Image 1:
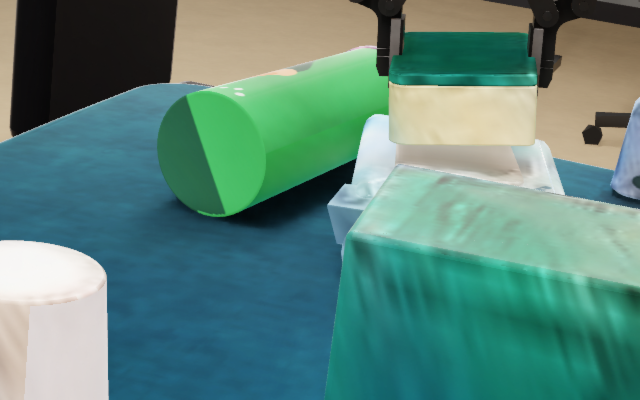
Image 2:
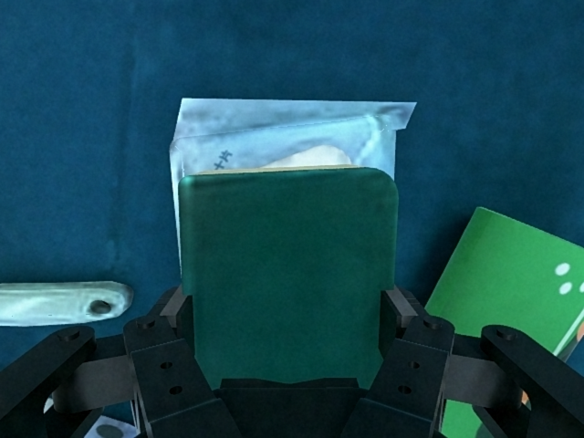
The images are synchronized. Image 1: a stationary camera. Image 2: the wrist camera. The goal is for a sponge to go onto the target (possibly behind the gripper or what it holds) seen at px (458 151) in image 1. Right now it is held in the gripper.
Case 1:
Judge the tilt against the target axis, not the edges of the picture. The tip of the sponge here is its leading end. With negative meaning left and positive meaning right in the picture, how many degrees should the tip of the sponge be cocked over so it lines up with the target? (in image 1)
-7°
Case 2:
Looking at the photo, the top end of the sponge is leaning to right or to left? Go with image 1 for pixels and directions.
left
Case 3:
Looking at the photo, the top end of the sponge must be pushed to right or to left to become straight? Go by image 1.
right
